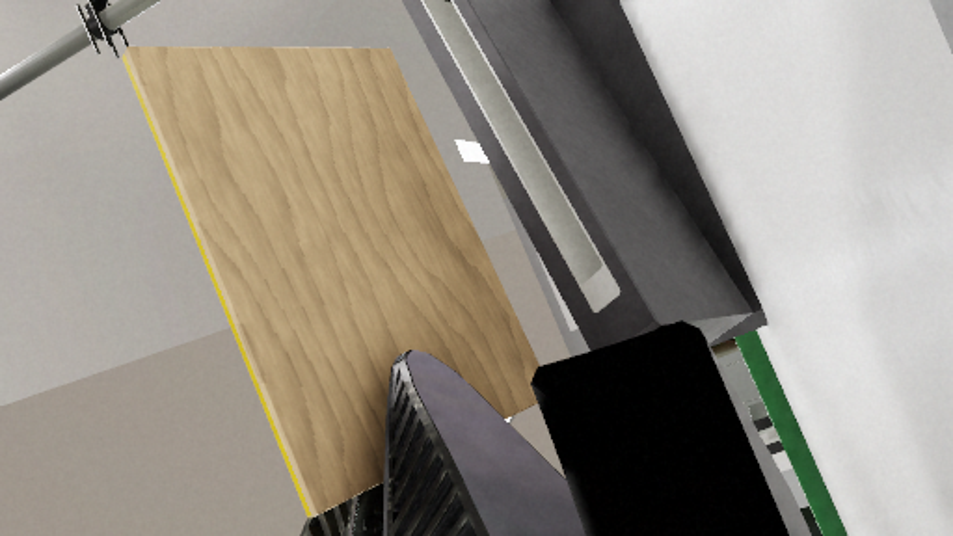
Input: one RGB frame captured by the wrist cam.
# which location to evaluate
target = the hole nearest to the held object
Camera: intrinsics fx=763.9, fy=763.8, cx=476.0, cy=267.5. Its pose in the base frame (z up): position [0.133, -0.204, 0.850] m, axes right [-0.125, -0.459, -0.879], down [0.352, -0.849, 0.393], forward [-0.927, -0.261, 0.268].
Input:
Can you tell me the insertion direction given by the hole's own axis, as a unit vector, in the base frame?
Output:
[-0.74, -0.49, -0.47]
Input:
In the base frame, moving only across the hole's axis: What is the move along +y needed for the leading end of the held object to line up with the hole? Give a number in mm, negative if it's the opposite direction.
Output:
16.9
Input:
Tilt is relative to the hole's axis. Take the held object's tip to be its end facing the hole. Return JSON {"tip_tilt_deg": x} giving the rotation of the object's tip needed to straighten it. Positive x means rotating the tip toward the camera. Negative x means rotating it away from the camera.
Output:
{"tip_tilt_deg": 4}
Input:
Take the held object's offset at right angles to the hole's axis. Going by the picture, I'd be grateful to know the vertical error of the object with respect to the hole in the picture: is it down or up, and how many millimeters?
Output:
Down, 19.8 mm
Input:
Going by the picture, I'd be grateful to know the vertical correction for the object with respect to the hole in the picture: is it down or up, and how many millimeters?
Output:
Up, 19.8 mm
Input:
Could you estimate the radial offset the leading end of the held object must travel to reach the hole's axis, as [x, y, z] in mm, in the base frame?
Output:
[-5.8, 16.9, -8.7]
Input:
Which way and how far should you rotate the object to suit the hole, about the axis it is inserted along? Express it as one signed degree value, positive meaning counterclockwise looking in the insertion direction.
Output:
+11°
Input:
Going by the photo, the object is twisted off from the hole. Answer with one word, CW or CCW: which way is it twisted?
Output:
CW
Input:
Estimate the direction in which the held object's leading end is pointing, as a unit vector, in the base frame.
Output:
[-0.80, -0.33, -0.50]
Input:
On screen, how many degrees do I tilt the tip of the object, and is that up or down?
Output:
10°, down
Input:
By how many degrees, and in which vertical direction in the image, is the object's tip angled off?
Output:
10° up
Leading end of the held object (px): (464, 217)
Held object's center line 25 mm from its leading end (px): (356, 240)
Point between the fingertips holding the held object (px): (429, 360)
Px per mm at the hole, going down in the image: 5.4
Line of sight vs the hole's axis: 46 deg
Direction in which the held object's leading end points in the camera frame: [0.69, -0.20, 0.70]
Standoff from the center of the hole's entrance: 8.5 mm
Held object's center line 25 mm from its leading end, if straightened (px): (350, 214)
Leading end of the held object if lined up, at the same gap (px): (467, 108)
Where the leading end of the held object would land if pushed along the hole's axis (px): (497, 218)
